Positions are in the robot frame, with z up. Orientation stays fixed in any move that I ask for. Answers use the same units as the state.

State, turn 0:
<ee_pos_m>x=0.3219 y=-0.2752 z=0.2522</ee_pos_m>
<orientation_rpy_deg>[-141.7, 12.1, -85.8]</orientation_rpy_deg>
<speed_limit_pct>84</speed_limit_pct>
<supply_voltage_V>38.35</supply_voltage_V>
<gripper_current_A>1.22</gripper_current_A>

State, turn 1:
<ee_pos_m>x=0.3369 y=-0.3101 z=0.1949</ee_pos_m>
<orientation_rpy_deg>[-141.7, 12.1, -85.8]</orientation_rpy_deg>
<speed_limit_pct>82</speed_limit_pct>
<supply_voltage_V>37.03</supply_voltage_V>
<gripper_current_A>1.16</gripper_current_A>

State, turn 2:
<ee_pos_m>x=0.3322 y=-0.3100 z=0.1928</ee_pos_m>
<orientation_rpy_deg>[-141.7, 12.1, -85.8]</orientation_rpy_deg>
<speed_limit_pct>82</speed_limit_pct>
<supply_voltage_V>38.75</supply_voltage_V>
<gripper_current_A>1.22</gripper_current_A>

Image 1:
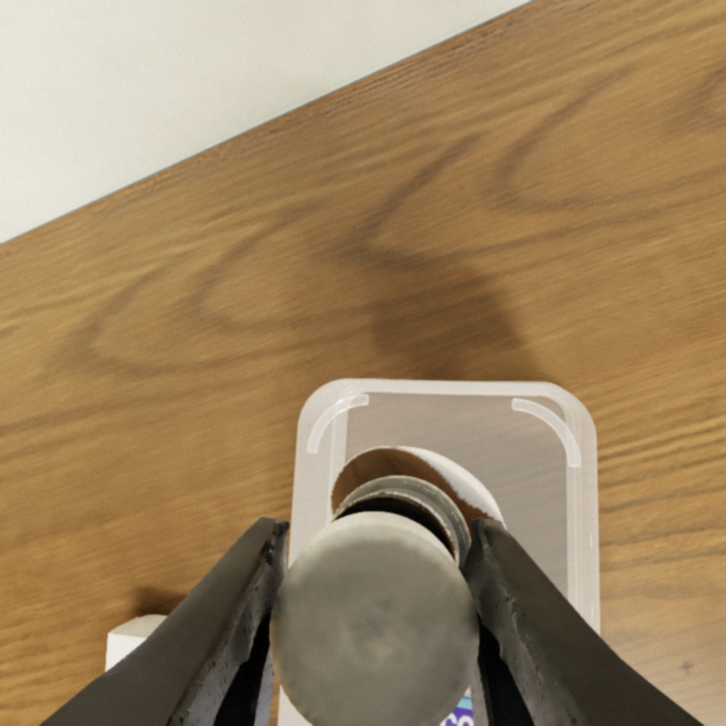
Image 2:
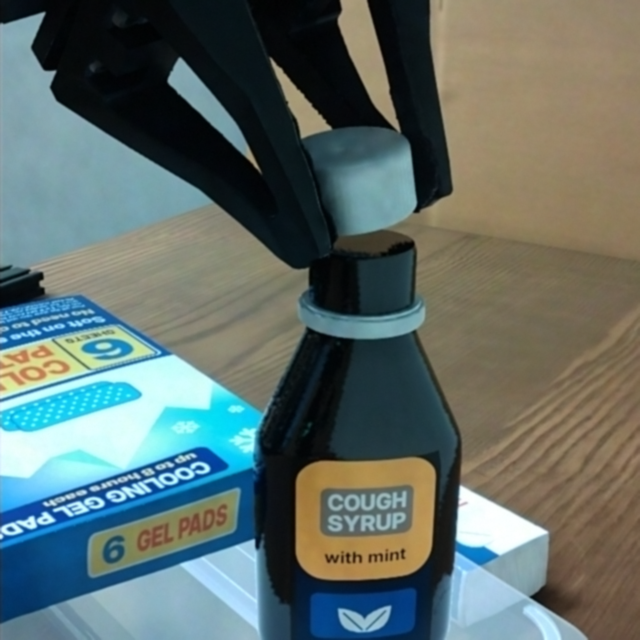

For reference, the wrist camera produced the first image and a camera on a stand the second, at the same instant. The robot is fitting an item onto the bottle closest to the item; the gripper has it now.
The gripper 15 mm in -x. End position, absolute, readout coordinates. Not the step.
x=0.3172 y=-0.3100 z=0.1928
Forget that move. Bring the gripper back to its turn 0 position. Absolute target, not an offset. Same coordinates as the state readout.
x=0.3219 y=-0.2752 z=0.2522
